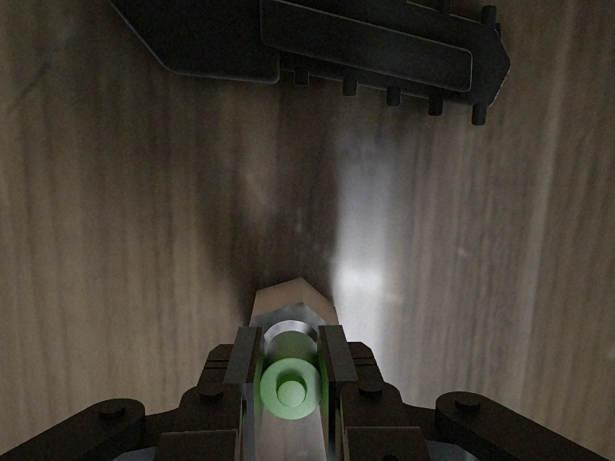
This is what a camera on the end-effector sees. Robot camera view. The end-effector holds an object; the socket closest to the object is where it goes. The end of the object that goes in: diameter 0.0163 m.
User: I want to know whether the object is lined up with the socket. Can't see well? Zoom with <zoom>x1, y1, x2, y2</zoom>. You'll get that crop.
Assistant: <zoom>200, 280, 370, 450</zoom>
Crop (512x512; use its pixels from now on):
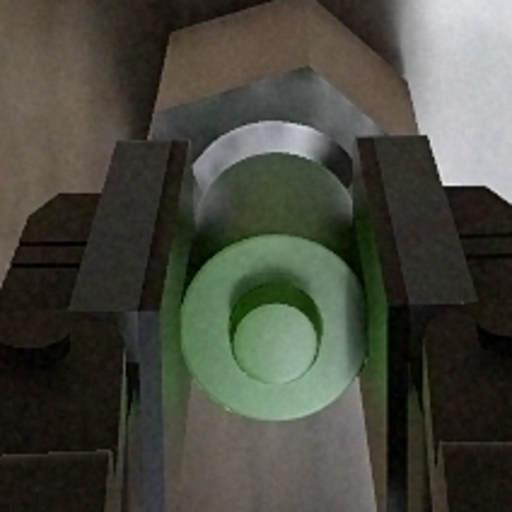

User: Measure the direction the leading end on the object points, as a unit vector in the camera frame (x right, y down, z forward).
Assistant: [-0.03, -0.10, 0.99]

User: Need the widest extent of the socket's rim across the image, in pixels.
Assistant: 189 px

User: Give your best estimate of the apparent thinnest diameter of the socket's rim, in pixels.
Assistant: 175 px

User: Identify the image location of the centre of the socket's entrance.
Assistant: (274, 210)

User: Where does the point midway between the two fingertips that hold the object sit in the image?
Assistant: (275, 268)

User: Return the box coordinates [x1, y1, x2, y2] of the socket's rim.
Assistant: [180, 121, 369, 298]

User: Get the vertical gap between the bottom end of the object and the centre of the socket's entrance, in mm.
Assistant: 3.9 mm

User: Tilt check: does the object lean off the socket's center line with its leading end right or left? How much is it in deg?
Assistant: 0 degrees

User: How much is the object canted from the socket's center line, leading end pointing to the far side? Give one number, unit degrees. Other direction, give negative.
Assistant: 6

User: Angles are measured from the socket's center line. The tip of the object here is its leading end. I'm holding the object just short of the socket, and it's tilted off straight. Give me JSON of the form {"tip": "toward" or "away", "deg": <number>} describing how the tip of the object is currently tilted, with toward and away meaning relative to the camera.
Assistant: {"tip": "away", "deg": 6}

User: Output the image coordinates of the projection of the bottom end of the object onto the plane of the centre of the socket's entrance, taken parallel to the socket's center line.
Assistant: (276, 214)

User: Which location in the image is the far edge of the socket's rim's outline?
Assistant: (274, 298)

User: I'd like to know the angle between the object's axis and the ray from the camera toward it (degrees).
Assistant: 19 degrees

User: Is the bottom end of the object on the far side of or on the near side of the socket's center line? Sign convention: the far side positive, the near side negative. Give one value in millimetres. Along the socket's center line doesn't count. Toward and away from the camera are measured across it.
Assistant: 0.4

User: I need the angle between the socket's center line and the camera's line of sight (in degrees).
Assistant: 24 degrees
